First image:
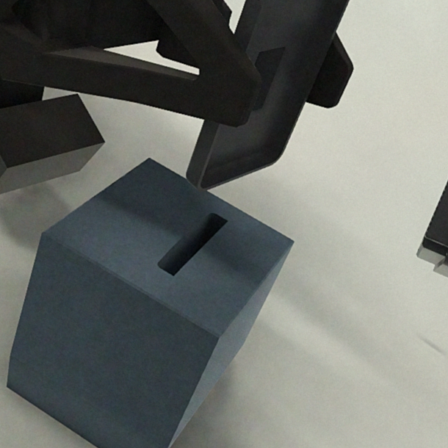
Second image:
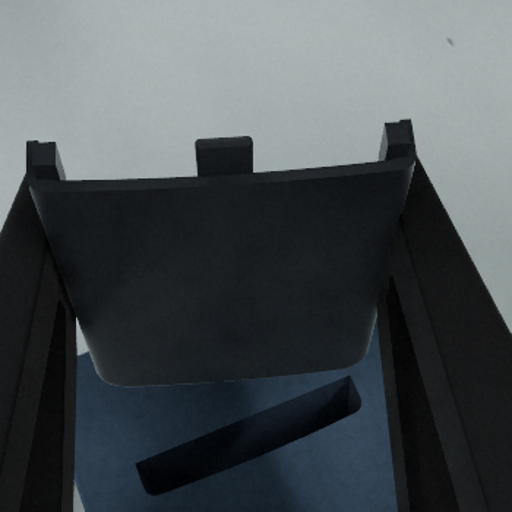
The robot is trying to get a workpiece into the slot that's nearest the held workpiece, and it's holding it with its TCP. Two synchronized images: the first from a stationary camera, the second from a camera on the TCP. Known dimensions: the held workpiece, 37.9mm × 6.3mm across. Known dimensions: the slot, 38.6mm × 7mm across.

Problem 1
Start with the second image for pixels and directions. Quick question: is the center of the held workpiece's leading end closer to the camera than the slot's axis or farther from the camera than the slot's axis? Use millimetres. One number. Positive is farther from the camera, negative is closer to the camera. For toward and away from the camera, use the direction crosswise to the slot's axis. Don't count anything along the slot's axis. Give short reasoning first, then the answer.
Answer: The second image: leading end at [234, 363], slot at [252, 437]
The first image: leading end at [231, 171], slot at [193, 241]
Let g be the gap along the axis, d the offset away from the second image's camera, and s the offset to the right in the second image
s ≈ -0.3 mm
In the second image it looks 10.8 mm out along the axis: 0.27 g + 0.96 d = 10.8
In the first image it looks 22.9 mm out along the axis: 0.8 g - 0.25 d - 0.54 s = 22.9
Solving: g = 29.4 mm, d = 3.0 mm
Answer: 3.0
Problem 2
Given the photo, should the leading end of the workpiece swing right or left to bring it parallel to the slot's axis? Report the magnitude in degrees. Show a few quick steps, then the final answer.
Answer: Leading end at [234, 363]
50 mm back along its center line: [225, 194]
If it were straight, that would be at [199, 203]
The difference has a component of 27.8 px right
At about 9.73 px/mm, that's 27.8 / 9.73 = 2.9 mm
Its rear end leans asin(2.9 / 50) = 3° that way, so its leading end points left
Answer: 3° right
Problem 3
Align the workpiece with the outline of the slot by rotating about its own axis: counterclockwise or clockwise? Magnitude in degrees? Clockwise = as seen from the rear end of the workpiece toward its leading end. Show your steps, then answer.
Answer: Across its leading end, its midline runs from [108, 373] to [356, 353]
Matched to the slot, that would run from [115, 408] to [347, 320]
So it's rolled about 17° clockwise
Answer: 17° counterclockwise
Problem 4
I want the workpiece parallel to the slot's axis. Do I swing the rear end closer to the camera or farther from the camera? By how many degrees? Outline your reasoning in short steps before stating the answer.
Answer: If it were straight, the workpiece would be seen about 20° from end-on
It's seen about 20° from end-on
Its rear end leans 20 - 20 = 0°
Answer: 0°
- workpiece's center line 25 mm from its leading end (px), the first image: [259, 100]
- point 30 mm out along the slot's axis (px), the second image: [240, 379]
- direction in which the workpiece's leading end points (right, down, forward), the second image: [-0.06, 0.44, 0.90]
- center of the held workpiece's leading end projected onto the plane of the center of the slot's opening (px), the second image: [246, 421]
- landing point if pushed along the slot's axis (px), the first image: [201, 246]
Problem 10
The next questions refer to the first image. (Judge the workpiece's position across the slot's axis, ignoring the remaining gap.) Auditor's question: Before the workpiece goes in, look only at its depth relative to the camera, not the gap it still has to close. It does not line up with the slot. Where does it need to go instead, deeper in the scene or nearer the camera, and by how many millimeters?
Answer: Deeper in the scene, 0.9 mm
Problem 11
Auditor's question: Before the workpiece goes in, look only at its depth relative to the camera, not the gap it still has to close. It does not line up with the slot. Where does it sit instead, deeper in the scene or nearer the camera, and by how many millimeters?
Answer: Nearer the camera, 0.9 mm
